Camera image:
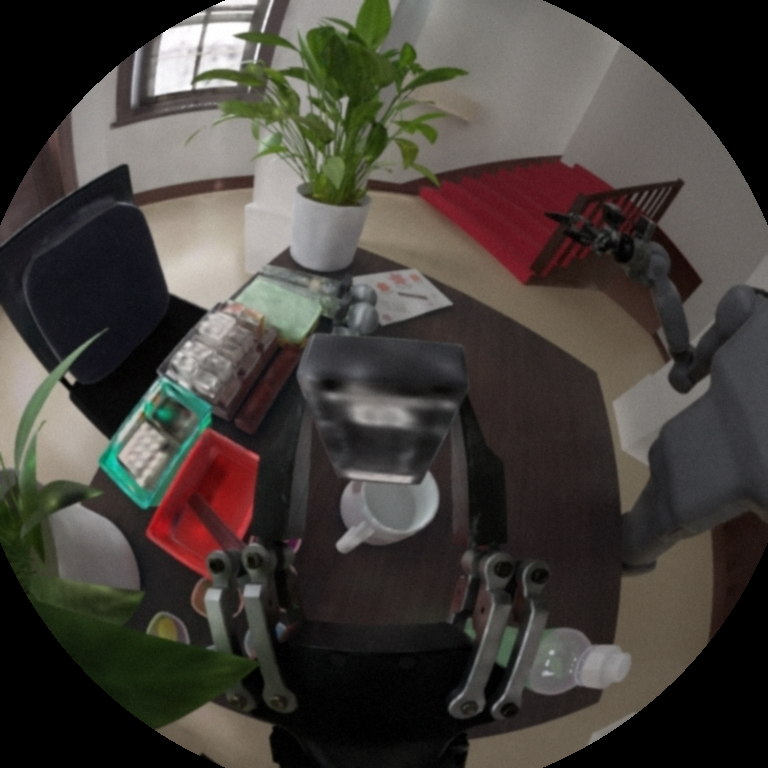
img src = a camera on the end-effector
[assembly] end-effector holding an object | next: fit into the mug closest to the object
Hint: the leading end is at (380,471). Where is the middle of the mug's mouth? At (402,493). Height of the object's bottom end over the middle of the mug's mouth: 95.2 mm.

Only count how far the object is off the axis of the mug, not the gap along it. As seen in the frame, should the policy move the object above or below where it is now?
Above

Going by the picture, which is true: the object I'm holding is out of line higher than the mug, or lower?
lower

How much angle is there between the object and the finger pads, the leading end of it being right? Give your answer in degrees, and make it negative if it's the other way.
0
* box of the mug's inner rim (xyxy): [365, 458, 436, 530]
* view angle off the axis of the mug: 24°
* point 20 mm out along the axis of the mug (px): (409,489)
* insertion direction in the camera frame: [-0.29, 0.54, 0.79]
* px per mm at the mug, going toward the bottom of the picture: 1.0
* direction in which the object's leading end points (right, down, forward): [-0.02, 0.58, 0.82]
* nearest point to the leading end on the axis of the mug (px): (447,464)
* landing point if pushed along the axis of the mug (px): (352,498)
